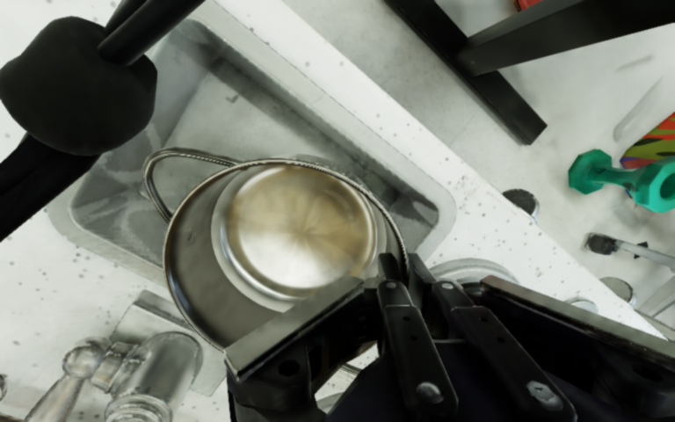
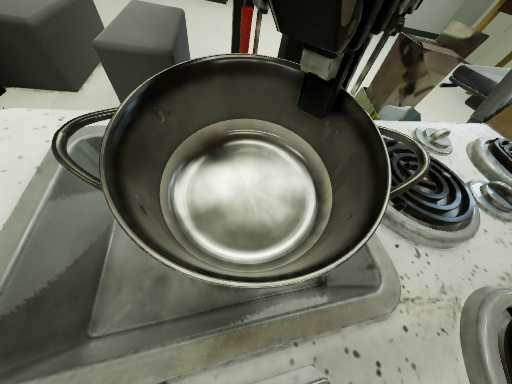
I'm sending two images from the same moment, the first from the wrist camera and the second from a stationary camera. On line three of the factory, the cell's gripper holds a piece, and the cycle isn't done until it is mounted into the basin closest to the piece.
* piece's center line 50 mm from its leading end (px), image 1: [289, 269]
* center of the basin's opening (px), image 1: [270, 215]
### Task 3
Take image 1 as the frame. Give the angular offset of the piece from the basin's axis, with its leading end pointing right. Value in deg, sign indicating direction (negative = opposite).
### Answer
8
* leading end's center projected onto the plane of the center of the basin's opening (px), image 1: [301, 228]
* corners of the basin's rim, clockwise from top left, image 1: [180, 5], [446, 212], [329, 353], [61, 218]
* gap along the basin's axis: 10 mm
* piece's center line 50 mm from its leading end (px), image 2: [253, 148]
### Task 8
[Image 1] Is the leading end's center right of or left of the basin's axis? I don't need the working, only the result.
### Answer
right
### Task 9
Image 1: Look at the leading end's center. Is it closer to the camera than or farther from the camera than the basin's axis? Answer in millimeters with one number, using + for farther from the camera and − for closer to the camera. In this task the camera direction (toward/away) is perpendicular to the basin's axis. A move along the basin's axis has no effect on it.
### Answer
8
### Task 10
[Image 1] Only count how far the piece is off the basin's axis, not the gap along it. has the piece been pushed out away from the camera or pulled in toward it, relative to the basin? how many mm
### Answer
pushed out away from the camera, 8 mm
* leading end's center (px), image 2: [248, 190]
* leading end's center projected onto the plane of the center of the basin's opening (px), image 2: [246, 197]
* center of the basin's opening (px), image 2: [216, 204]
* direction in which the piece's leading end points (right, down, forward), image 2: [-0.10, 0.43, 0.90]
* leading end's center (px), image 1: [301, 233]
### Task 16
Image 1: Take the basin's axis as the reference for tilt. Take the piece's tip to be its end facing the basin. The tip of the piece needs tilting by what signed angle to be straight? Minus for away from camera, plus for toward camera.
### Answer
-4°
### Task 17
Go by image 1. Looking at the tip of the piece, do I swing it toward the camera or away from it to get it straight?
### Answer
Away
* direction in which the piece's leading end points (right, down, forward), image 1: [0.02, -0.34, 0.94]
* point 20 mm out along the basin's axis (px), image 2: [216, 189]
